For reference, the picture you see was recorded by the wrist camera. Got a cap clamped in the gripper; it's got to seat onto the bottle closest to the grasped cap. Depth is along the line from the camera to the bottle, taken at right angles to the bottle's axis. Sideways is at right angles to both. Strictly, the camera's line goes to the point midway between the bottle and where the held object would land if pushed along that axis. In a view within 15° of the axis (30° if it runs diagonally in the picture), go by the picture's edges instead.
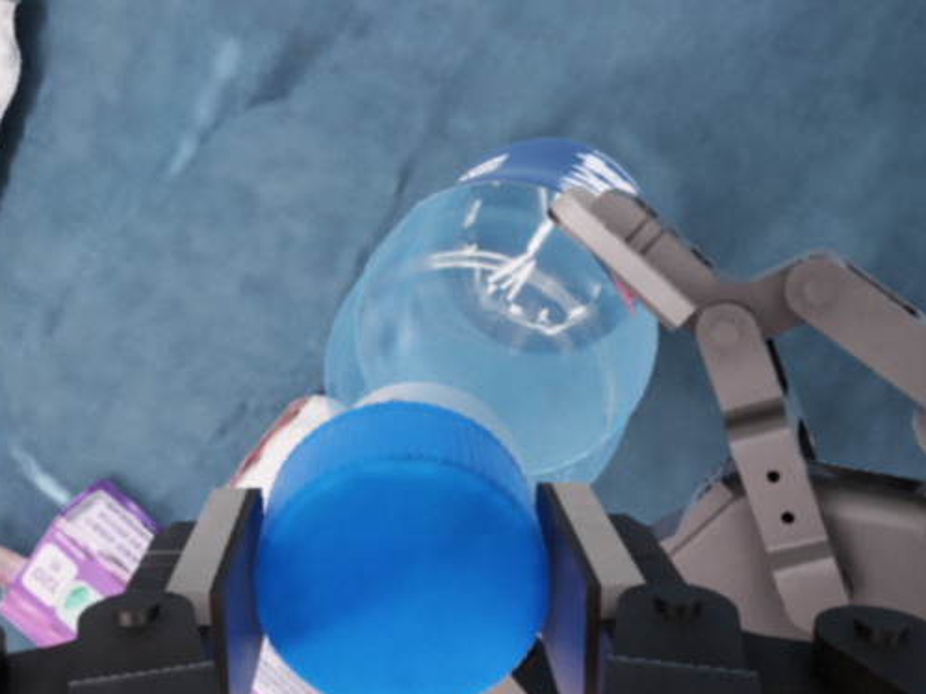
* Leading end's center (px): (399, 524)
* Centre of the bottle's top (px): (425, 476)
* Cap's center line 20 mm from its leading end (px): (401, 594)
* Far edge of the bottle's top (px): (386, 553)
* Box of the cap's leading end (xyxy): [265, 400, 533, 639]
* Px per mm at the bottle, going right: 6.0
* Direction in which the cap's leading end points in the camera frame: [0.02, -0.33, 0.94]
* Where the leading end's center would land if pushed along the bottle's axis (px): (425, 473)

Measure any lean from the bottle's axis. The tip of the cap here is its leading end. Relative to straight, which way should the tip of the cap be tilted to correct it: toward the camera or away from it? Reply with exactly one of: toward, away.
toward

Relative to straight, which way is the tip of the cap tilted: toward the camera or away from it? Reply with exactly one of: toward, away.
away

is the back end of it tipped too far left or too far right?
right

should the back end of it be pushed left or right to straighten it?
left
